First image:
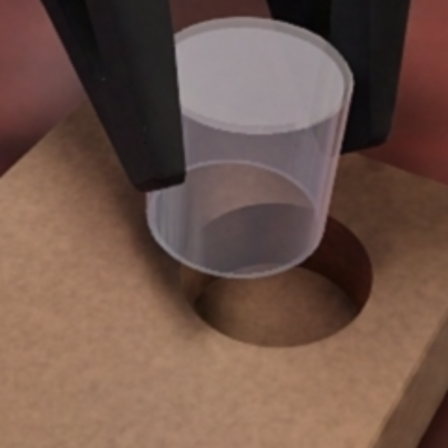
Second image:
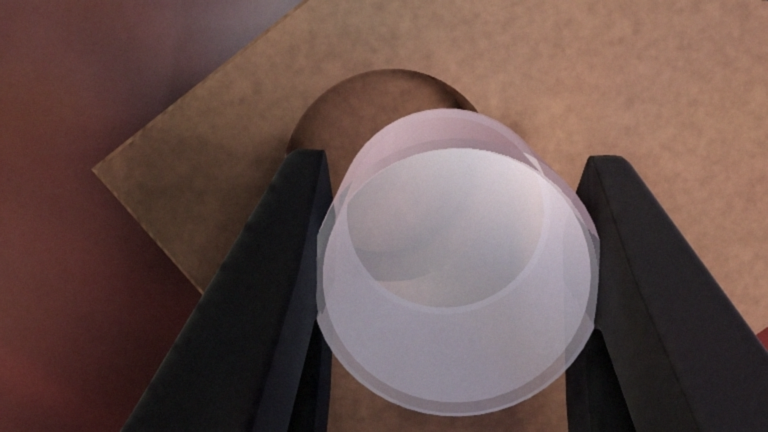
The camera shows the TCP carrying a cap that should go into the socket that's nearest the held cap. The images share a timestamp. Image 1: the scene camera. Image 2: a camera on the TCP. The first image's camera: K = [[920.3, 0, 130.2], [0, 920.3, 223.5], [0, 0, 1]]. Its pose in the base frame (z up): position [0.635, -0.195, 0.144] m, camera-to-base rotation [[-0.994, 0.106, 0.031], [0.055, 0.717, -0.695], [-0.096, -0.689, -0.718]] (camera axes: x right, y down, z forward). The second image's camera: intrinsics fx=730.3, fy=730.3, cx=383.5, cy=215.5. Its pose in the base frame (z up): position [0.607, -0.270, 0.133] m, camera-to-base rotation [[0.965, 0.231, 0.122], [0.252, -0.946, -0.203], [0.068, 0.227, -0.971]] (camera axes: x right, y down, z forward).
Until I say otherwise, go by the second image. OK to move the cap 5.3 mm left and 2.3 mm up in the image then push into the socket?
Not yet. Swing the cap's tail end 6° right, pivoting on its leading end. Then make that move, and push it straight in.
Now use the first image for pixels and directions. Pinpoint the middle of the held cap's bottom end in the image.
(235, 214)
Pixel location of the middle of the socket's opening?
(275, 270)
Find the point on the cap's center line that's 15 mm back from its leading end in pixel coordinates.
(244, 130)
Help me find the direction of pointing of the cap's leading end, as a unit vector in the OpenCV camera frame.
[0.00, 0.73, 0.69]
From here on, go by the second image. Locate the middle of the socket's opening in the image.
(391, 178)
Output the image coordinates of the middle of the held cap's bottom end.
(444, 215)
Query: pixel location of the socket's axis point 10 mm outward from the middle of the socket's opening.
(398, 193)
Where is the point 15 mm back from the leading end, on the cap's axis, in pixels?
(450, 252)
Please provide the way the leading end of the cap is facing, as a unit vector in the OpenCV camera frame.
[0.04, -0.24, 0.97]
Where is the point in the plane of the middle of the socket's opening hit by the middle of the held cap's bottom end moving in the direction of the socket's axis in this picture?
(431, 195)
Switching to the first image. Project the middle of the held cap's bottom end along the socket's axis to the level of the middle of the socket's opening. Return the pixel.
(236, 269)
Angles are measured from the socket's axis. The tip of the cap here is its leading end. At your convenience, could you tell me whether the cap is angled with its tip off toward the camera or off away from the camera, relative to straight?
Toward
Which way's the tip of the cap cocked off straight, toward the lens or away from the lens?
Toward
